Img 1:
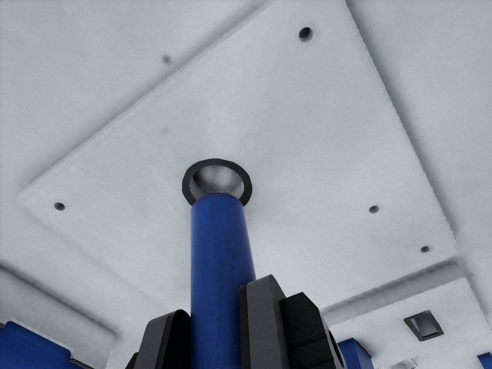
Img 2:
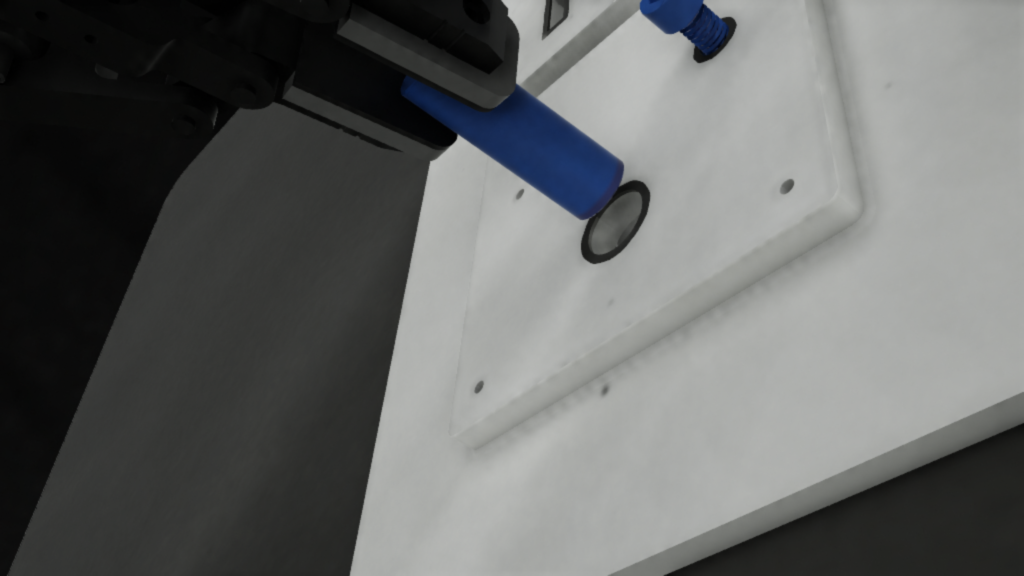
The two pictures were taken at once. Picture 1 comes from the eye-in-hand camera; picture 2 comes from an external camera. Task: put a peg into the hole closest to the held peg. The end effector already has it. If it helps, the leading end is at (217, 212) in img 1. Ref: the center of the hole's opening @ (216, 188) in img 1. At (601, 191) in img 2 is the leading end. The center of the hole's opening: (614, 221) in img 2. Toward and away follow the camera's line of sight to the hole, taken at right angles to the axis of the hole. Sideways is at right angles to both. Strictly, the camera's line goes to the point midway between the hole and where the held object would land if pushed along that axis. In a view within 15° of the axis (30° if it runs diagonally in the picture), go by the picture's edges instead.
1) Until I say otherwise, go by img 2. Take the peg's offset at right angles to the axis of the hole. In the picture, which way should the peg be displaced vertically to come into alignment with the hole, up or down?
Down

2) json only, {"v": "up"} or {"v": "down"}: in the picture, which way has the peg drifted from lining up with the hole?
{"v": "up"}

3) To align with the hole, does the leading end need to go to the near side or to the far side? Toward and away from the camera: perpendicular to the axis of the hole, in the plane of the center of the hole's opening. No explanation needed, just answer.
near side

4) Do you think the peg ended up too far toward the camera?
No

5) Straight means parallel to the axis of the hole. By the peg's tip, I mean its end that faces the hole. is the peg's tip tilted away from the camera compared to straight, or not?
no

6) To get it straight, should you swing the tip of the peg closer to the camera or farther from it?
farther
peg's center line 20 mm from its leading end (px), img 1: (222, 264)
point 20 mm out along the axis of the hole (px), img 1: (212, 233)
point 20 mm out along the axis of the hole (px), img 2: (549, 174)
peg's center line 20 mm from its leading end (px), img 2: (532, 140)
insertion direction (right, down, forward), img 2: [0.75, 0.49, 0.45]
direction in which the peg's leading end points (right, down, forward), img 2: [0.78, 0.52, 0.34]
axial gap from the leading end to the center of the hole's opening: 6.4 mm
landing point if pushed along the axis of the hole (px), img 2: (621, 205)
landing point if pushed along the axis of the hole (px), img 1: (218, 198)

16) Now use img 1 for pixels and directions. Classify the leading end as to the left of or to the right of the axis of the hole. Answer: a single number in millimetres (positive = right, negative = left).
0.8

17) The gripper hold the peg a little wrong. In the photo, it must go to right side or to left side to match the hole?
Left side
